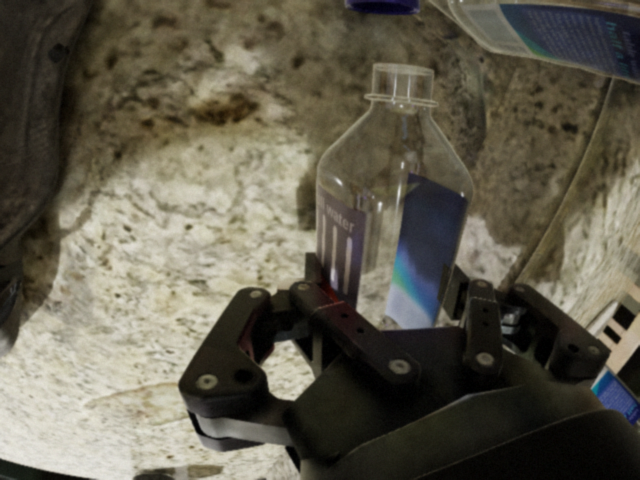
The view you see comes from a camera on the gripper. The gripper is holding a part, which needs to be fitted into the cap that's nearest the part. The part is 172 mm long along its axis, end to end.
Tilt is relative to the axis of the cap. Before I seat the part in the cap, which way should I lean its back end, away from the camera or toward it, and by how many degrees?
Away from the camera, by 6 degrees.
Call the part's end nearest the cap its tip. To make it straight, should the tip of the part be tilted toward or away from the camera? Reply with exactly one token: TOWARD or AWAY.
TOWARD
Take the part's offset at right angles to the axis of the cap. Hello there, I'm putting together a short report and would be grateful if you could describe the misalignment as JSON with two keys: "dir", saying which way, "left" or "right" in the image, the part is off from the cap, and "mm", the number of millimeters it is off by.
{"dir": "right", "mm": 10.0}
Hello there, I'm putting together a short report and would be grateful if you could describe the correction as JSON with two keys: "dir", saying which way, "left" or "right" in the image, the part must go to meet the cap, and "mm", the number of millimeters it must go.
{"dir": "left", "mm": 10.0}
